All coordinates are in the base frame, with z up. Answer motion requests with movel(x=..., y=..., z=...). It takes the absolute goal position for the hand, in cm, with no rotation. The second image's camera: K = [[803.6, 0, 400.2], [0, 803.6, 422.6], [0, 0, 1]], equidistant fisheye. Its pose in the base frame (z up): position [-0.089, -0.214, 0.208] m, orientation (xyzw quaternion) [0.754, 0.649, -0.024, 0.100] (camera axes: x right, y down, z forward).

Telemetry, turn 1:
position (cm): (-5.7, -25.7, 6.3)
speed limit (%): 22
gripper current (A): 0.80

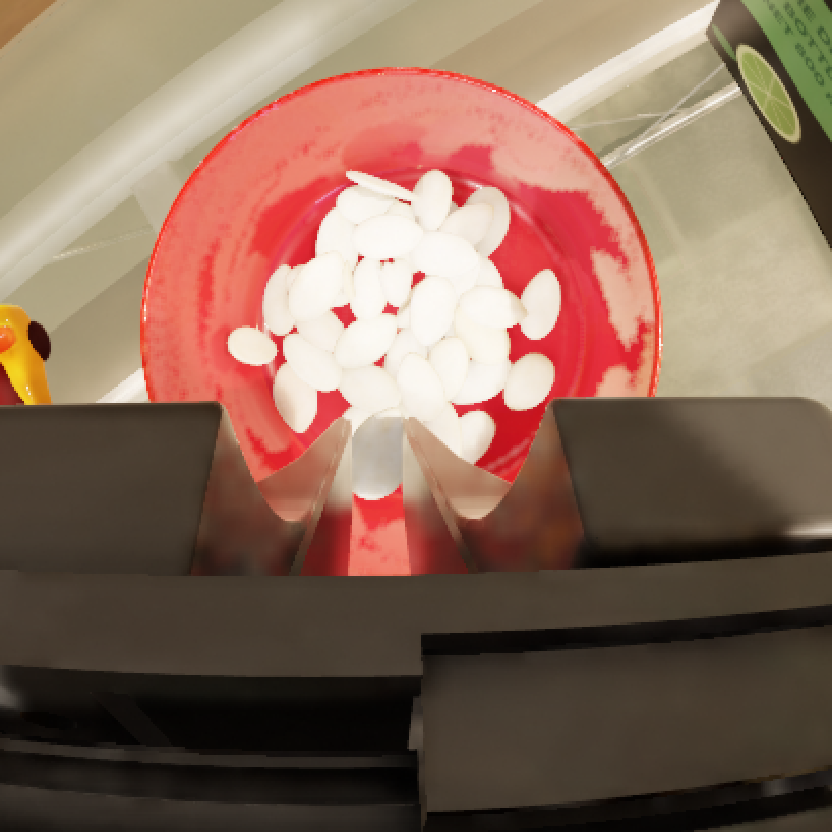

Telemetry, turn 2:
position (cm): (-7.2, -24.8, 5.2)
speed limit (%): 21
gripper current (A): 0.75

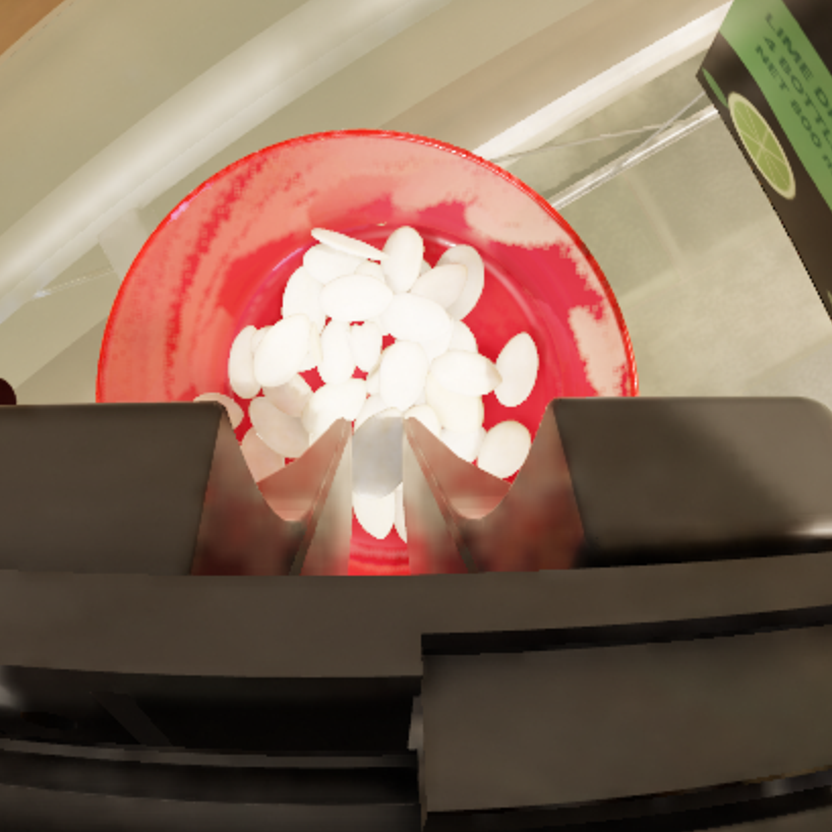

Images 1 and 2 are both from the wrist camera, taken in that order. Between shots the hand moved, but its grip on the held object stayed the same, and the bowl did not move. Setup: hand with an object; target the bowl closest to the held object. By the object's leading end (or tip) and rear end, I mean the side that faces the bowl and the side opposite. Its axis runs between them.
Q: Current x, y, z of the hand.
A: (-7.2, -24.8, 5.2)
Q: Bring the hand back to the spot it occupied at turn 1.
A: movel(x=-5.7, y=-25.7, z=6.3)
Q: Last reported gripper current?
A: 0.75 A
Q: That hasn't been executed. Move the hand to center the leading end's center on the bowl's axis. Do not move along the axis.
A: movel(x=-8.0, y=-25.4, z=5.2)
